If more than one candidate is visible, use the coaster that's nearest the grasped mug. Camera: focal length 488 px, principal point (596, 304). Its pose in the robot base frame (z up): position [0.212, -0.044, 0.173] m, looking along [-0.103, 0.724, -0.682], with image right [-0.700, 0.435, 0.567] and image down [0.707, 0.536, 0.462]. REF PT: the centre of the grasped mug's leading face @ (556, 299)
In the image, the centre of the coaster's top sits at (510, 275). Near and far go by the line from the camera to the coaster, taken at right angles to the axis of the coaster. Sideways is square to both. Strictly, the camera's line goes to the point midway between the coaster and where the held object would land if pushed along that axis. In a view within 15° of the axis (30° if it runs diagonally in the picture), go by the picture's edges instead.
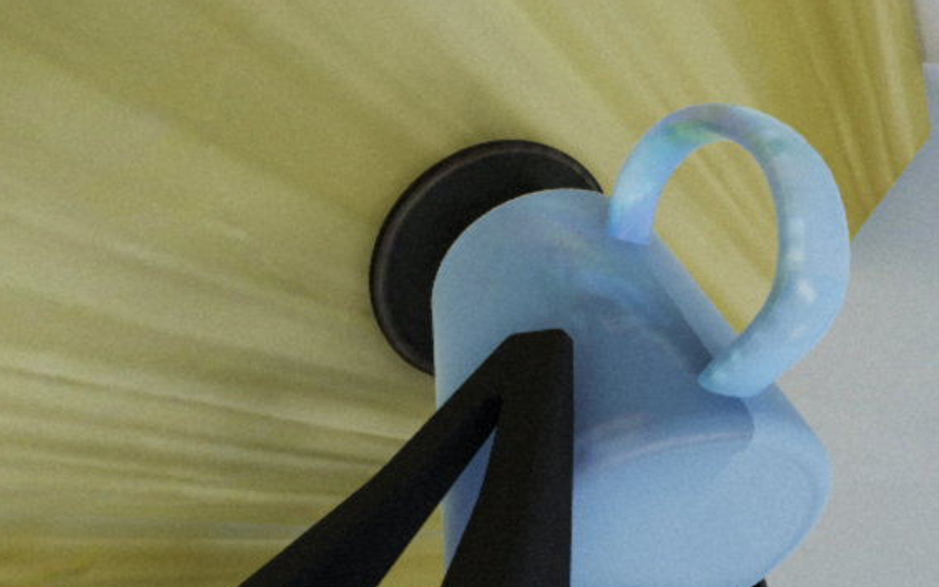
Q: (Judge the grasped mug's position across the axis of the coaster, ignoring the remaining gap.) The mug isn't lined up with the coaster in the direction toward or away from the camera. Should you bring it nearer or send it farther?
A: Farther
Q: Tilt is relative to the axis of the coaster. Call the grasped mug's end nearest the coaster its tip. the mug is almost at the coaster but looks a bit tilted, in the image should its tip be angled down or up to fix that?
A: its tip should be angled down.
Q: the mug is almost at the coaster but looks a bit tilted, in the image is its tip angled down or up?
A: its tip is angled up.
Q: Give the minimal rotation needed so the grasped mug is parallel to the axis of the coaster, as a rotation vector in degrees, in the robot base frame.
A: [-7, -17, 0]
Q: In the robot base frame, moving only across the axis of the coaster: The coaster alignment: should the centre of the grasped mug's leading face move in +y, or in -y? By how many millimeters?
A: +y, 14.0 mm
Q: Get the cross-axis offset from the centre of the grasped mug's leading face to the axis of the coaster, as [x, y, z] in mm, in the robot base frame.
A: [4.2, 14.0, 0.0]
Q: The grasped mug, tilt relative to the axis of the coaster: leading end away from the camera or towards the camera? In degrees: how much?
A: away, 8°
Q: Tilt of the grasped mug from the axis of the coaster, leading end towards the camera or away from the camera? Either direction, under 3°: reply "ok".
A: away
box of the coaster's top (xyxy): [371, 142, 614, 384]
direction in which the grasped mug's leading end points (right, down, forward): [-0.28, -0.58, 0.77]
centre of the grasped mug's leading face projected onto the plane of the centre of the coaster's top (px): (498, 248)
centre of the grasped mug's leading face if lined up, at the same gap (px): (567, 328)
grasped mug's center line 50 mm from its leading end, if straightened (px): (650, 383)
